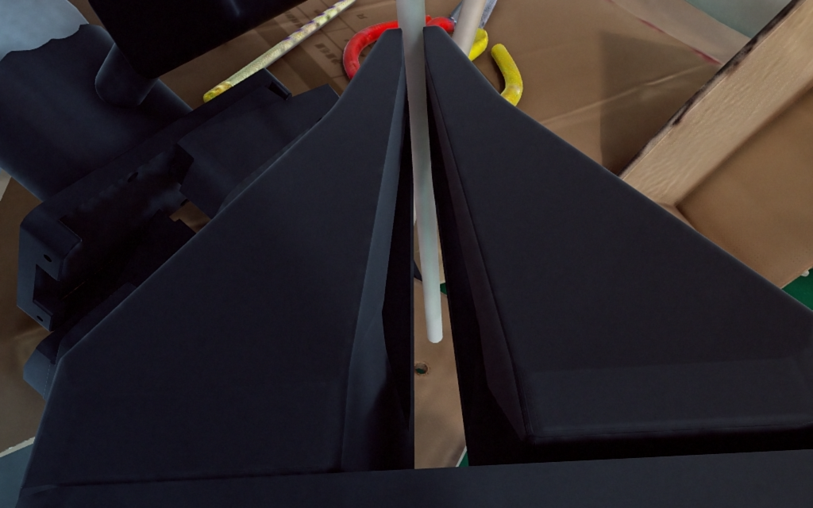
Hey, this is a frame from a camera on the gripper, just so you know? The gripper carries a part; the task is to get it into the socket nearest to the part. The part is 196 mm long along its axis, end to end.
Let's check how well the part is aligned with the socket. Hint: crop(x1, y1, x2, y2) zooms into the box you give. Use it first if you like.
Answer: crop(360, 260, 540, 440)
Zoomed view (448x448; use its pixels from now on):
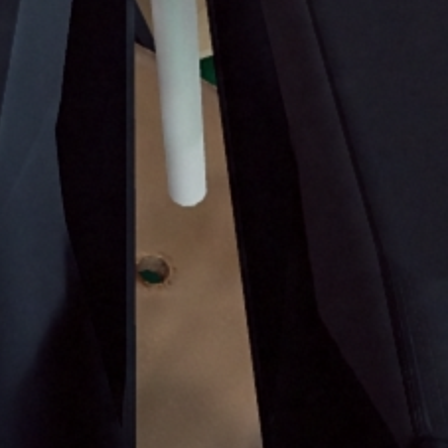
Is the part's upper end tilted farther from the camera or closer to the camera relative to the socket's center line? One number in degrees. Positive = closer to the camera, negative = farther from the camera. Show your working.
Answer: Lower end at x=187, y=192
30 mm back along its center line: x=177, y=55
If it were straight, that would be at x=247, y=39
The difference has a component of 33.7 px closer to the camera
At about 6.83 px/mm, that's 33.7 / 6.83 = 4.9 mm
Its upper end leans asin(4.9 / 30) = 9° that way, so its lower end points farther from the camera
So: 9
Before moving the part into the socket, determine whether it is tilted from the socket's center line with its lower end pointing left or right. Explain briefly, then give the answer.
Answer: Lower end at x=187, y=192
30 mm back along its center line: x=177, y=55
If it were straight, that would be at x=247, y=39
The difference has a component of 59.2 px left
At about 9.22 px/mm, that's 59.2 / 9.22 = 6.4 mm
Its upper end leans asin(6.4 / 30) = 12° that way, so its lower end points right
So: right
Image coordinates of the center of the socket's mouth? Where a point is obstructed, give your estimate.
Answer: x=153, y=269
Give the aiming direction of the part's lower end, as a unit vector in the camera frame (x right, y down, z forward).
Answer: [0.08, 0.61, 0.79]
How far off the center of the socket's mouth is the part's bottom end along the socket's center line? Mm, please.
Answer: 22.9 mm
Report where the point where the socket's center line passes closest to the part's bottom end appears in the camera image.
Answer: x=189, y=176
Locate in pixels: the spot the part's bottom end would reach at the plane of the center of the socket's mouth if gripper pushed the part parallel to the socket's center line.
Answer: x=150, y=284
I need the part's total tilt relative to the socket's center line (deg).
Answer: 16
